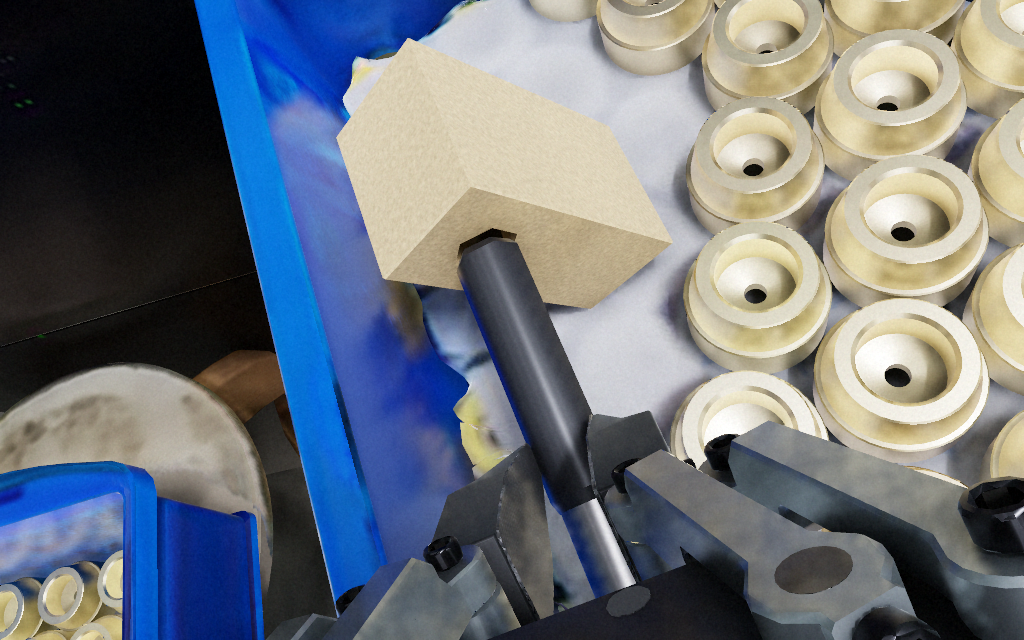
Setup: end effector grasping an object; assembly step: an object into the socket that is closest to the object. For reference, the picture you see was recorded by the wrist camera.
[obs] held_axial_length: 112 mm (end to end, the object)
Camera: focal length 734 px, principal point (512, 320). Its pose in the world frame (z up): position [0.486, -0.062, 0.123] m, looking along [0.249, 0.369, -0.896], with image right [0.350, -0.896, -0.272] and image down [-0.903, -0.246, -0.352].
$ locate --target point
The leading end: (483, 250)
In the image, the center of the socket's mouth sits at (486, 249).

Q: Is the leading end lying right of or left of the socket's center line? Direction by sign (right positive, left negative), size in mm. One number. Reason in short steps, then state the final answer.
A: Leading end at (483, 250), socket at (486, 249)
Gap along the axis ≈ 1.2 mm
Pushed straight in, it lands at (482, 246)
Its miss has a component of 2.6 px left
Scale that way ≈ 3.96 px/mm
Offset = 2.6 / 3.96 = 0.7 mm
Answer: -0.7

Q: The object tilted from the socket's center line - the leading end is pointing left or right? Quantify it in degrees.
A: left, 1°

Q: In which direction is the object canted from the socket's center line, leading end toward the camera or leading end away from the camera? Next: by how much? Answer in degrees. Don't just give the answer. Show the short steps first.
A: If it were straight, the object would be seen about 59° from end-on
It's seen about 67° from end-on
Its tail end leans 67 - 59 = 8° away from the camera, so its leading end points toward the camera
Answer: toward, 8°

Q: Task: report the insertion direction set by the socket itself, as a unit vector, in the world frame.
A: [0.74, 0.67, 0.00]

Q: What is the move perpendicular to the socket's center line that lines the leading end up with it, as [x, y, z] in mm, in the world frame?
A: [0.3, -0.3, -2.0]

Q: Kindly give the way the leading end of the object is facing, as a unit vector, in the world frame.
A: [0.74, 0.66, 0.15]

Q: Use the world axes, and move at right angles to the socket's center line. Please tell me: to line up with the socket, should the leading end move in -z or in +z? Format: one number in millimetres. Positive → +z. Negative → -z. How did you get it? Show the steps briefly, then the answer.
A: Move right ≈ 0.7 mm, along [0.67, -0.74, -0.11]
Move away from the camera ≈ 1.9 mm, along [-0.08, 0.08, -0.99]
z: 0.7 × -0.11 + 1.9 × -0.99 = -2.0 mm
Answer: -2.0

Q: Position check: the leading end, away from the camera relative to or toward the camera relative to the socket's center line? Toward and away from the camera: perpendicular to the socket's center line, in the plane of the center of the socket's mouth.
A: toward

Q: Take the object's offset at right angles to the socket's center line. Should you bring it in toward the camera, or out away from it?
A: Out away from it
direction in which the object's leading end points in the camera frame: [-0.37, -0.88, 0.30]
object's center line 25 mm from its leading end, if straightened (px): (518, 334)
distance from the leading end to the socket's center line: 2.0 mm
